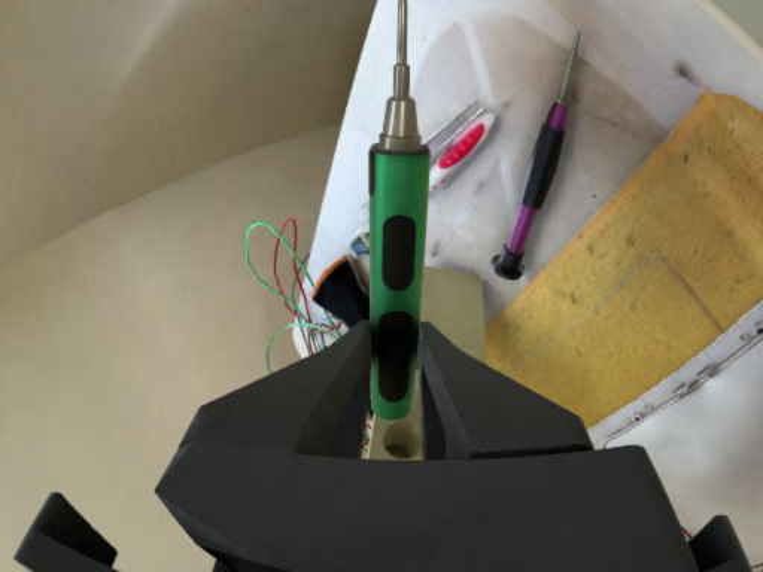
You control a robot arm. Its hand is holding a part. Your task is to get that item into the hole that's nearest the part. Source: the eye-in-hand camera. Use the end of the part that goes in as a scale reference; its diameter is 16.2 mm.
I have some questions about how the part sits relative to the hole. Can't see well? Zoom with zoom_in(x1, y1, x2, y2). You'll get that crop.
zoom_in(290, 310, 510, 530)
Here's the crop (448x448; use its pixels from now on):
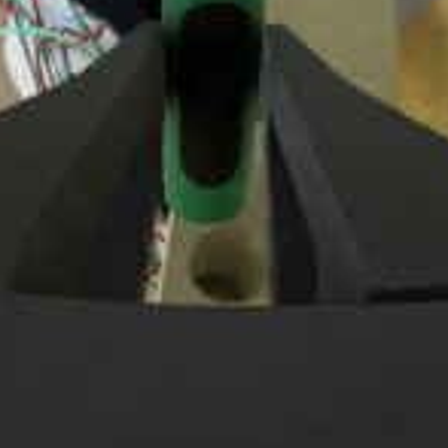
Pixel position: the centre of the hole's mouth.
[230, 264]
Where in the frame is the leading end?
[206, 195]
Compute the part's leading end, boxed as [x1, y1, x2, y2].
[164, 165, 249, 227]
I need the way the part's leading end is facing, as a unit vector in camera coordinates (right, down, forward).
[-0.01, 0.86, 0.52]
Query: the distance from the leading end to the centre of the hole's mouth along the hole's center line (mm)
30 mm
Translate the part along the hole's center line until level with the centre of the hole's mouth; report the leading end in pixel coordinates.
[191, 253]
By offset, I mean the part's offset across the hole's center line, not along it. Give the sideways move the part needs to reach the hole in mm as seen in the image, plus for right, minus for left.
+9 mm
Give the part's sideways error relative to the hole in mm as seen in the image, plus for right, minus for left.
-9 mm
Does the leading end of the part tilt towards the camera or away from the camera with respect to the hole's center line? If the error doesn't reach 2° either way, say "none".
Towards
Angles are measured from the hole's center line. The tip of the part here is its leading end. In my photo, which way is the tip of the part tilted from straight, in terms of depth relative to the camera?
Toward the camera
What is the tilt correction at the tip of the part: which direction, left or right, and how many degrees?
Left, 9°
